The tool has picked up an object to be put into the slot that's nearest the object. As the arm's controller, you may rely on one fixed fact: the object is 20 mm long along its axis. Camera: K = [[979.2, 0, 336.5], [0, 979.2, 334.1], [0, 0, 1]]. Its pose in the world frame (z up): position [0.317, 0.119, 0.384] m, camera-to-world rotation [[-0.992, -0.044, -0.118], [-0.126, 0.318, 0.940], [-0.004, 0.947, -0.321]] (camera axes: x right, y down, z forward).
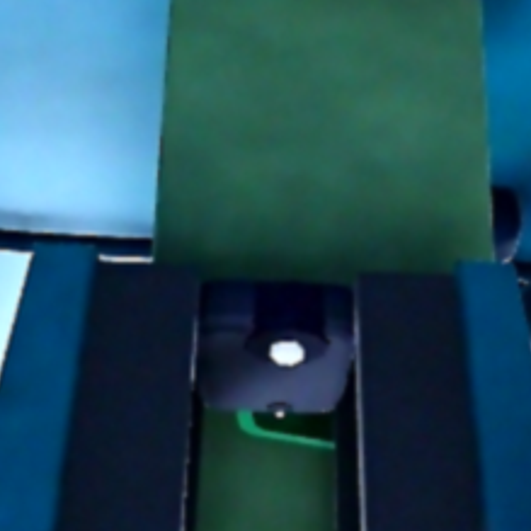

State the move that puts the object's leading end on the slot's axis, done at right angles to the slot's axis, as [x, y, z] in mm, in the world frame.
[-6.0, 0.0, 0.4]
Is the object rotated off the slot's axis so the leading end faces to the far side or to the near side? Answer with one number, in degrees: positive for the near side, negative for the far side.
6
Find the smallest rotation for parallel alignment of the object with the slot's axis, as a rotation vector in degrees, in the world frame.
[-6, 0, -1]
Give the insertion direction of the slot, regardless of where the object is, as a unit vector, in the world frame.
[0.00, 1.00, 0.00]
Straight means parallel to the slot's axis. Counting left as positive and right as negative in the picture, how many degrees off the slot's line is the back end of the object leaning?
3°
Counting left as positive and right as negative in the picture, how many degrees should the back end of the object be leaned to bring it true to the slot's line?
-3°
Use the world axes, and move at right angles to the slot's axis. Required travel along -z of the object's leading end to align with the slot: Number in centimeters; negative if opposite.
-0.04
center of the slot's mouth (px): (330, 409)
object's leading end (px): (268, 396)
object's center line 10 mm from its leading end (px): (273, 352)
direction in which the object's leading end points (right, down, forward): [-0.10, 0.42, 0.90]
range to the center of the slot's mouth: 9.4 cm
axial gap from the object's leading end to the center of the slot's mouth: 0.26 cm
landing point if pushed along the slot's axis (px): (267, 403)
